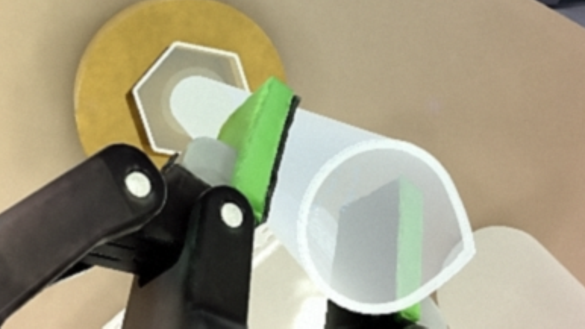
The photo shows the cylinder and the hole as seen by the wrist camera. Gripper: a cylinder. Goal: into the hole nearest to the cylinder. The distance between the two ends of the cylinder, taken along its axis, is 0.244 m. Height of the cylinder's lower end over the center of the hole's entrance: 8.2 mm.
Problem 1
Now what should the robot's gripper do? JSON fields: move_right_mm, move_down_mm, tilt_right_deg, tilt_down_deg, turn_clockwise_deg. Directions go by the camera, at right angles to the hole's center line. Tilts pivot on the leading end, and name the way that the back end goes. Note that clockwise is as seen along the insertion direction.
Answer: {"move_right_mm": -3.1, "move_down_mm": 4.5, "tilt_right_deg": 5, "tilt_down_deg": 6, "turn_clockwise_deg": 0}
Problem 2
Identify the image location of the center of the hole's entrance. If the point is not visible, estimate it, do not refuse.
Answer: x=187, y=105
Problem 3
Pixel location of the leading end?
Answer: x=194, y=101
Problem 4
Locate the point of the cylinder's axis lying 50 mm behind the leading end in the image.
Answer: x=208, y=110
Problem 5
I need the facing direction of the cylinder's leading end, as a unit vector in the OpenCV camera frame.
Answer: [-0.17, -0.02, 0.99]
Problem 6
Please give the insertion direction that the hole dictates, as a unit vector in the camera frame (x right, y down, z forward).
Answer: [-0.26, -0.13, 0.96]
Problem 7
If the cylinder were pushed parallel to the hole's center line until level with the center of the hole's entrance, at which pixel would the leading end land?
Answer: x=191, y=98
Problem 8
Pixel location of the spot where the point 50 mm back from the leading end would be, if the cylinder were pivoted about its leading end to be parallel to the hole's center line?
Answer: x=217, y=120
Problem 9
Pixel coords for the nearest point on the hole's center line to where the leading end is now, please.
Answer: x=190, y=108
